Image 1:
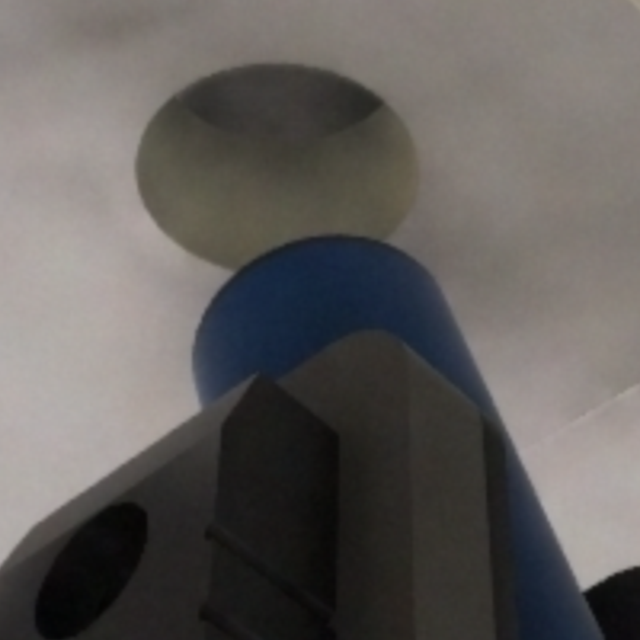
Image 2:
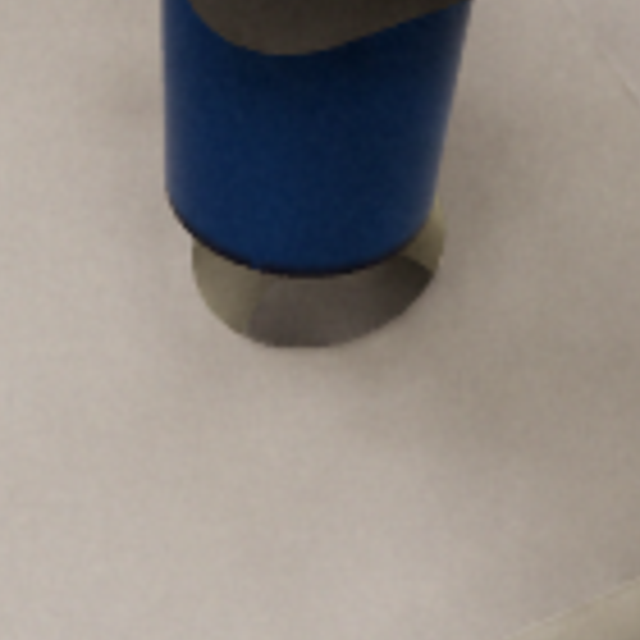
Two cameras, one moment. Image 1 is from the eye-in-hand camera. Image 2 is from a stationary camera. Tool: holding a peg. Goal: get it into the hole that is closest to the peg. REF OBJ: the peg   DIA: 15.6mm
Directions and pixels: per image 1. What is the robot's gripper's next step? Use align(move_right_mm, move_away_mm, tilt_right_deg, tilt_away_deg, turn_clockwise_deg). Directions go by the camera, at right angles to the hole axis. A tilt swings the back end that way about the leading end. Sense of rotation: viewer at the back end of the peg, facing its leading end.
align(-2.9, -3.7, -11, 14, 0)
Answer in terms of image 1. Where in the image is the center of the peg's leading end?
x=322, y=347
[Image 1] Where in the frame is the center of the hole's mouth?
x=277, y=175
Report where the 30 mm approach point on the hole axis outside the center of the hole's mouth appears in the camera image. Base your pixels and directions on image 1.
x=265, y=559
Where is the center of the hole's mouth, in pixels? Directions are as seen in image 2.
x=316, y=237
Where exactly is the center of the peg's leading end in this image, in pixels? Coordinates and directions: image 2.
x=300, y=185
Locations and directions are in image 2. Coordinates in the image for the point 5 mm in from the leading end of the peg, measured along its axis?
x=306, y=118
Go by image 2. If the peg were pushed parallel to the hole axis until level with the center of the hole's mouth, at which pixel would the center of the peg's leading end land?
x=334, y=291
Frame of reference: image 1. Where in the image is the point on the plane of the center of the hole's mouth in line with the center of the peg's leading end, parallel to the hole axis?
x=323, y=221
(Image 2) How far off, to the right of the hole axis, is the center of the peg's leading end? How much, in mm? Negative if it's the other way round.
0.0
